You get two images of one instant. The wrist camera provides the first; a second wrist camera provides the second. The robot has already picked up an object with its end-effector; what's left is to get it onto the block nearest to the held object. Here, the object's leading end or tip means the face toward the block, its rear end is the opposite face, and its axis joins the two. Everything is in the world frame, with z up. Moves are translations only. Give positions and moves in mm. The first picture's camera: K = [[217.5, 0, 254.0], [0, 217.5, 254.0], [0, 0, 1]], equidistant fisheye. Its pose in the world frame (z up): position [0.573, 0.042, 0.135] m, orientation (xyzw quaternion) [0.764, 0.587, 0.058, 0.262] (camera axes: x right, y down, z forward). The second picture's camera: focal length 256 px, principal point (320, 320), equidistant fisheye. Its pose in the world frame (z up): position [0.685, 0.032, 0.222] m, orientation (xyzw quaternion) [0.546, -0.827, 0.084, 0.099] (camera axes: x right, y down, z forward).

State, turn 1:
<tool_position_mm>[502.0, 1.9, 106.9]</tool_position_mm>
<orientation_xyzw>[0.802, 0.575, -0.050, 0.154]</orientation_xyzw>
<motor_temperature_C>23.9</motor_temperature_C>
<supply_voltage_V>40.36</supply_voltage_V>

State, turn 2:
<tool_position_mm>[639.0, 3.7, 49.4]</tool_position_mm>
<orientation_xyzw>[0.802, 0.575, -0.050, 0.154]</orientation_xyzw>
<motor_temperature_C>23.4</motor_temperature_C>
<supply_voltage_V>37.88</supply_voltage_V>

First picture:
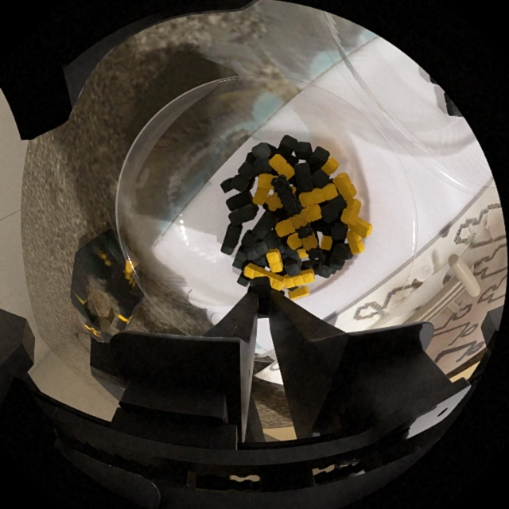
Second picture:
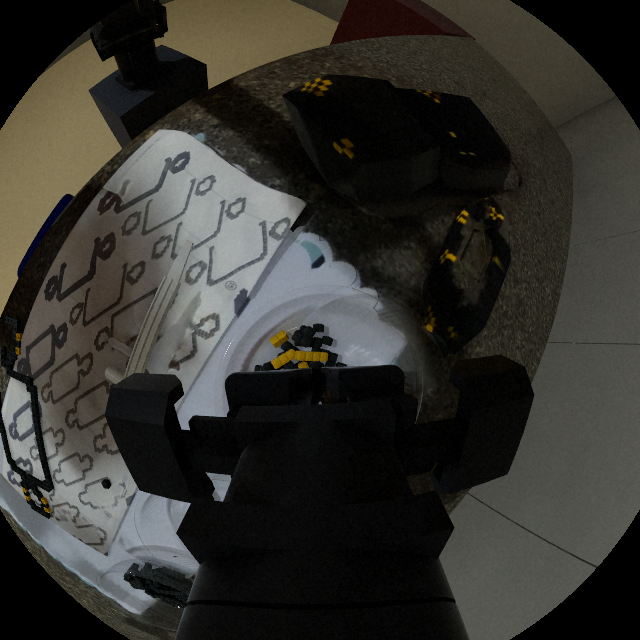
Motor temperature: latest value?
23.4 C

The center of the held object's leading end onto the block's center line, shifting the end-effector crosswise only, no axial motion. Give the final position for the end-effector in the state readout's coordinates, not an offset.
[639.0, 5.7, 49.4]

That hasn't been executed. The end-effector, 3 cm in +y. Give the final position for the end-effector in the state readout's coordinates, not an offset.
[639.0, 33.7, 49.4]
